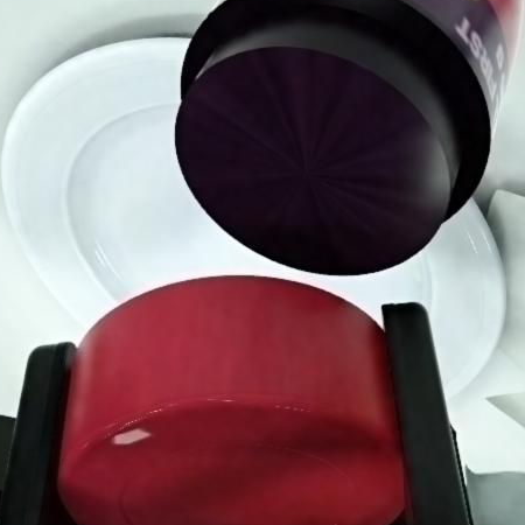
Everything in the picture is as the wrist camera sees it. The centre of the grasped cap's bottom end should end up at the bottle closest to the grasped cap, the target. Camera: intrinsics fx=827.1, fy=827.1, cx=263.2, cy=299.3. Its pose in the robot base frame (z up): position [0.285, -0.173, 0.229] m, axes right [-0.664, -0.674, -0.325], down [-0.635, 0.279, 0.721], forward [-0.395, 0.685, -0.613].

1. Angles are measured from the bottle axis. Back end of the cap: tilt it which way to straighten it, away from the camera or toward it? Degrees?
Away from the camera, 7°
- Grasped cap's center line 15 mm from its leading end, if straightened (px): (199, 464)

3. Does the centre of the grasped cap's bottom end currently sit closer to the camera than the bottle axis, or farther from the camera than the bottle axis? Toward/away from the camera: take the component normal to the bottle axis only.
Farther

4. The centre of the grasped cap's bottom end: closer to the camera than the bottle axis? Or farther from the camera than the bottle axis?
Farther

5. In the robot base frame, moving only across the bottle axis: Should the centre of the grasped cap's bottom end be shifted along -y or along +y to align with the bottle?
-y

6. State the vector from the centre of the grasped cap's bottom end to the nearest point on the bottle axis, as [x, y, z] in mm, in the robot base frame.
[15.0, -19.6, 0.0]

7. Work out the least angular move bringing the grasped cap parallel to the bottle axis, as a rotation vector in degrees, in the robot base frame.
[-15, 14, 0]

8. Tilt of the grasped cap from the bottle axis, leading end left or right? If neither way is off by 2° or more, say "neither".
Left
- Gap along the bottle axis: 22.5 mm
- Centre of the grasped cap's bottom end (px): (236, 382)
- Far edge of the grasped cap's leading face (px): (203, 462)
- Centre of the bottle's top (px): (306, 174)
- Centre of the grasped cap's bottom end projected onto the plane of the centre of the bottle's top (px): (281, 279)

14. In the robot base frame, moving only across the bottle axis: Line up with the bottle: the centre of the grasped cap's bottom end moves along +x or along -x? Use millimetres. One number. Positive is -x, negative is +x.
-15.0
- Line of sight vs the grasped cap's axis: 55°
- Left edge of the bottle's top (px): (175, 115)
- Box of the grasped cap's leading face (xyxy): [72, 273, 396, 463]
